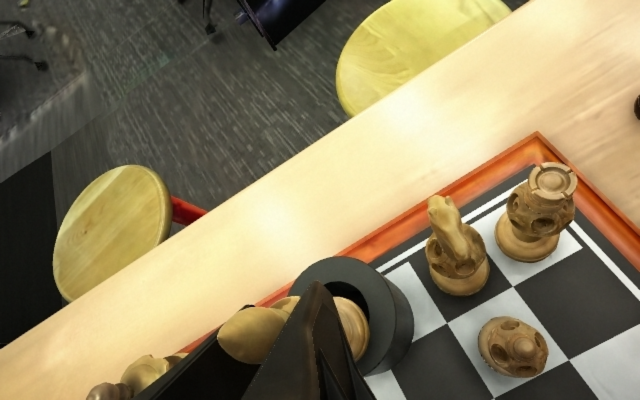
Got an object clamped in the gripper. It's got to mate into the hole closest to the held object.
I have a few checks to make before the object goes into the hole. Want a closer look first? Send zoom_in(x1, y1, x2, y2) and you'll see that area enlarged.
zoom_in(170, 130, 440, 400)
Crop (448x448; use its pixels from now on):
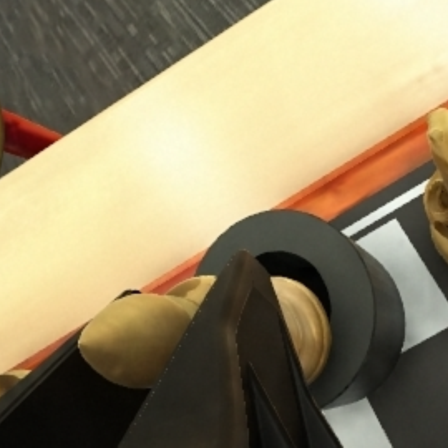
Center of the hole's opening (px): (275, 307)
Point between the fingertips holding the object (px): (190, 282)
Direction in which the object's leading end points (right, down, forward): [0.35, 0.29, 0.89]
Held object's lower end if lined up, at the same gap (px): (272, 306)
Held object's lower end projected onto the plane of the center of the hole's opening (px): (280, 334)
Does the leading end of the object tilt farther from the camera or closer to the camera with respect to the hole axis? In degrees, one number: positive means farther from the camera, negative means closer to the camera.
+2
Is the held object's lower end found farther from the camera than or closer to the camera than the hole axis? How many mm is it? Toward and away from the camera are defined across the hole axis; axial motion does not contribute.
Closer, 2.6 mm
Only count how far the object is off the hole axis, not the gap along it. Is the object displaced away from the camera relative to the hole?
No
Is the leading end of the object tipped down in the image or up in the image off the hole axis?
Up
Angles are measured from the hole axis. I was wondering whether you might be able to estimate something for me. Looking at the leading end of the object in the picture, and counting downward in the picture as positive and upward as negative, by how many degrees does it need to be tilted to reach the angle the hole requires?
+4°
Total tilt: 4°
